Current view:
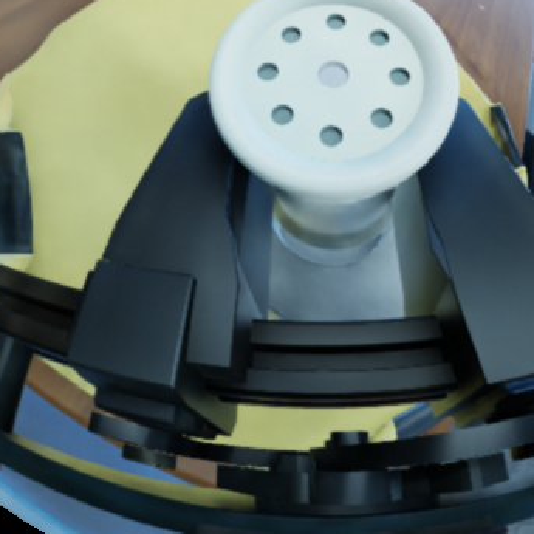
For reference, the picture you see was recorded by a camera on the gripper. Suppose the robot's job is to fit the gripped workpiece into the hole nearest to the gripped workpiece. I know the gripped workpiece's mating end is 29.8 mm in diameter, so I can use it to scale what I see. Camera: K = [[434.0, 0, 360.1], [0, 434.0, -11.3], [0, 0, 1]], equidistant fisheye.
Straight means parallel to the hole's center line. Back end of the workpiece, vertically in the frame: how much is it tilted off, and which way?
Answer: 2.1°, up
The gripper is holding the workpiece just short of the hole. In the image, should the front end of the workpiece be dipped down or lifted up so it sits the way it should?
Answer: up
